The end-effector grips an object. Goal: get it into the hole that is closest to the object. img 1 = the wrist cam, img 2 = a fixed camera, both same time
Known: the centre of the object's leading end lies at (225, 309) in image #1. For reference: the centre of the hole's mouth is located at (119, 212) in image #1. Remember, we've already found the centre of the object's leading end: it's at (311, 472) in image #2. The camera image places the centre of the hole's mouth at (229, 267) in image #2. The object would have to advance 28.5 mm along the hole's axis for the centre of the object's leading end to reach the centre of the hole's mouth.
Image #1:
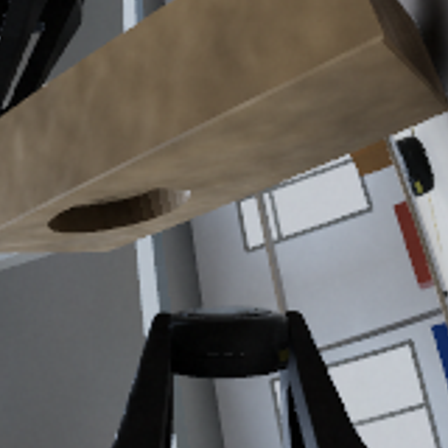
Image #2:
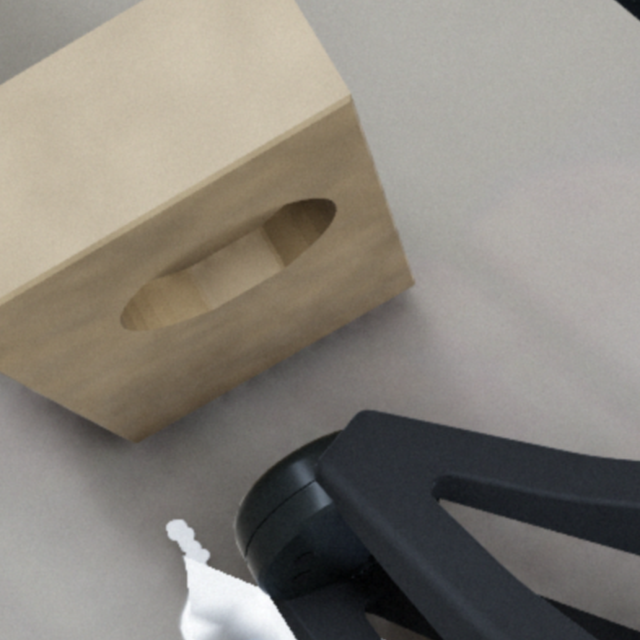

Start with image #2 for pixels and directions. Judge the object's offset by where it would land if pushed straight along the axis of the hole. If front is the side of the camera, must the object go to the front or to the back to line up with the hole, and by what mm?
To the front, 19 mm.
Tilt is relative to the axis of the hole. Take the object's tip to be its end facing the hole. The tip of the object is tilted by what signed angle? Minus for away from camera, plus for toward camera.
-16°
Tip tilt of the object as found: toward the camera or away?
As found, the tip is tilted 16° away from the camera.
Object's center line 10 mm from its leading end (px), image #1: (225, 353)
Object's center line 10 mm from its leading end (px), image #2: (343, 527)
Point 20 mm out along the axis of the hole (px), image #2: (297, 387)
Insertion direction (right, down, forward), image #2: [-0.46, -0.84, 0.28]
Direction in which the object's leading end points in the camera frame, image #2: [-0.42, -0.73, 0.53]
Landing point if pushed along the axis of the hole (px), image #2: (219, 309)
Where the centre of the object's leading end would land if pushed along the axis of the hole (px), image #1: (192, 188)
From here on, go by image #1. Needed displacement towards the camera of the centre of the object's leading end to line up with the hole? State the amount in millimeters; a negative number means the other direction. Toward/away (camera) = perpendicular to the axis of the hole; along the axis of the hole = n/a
-7
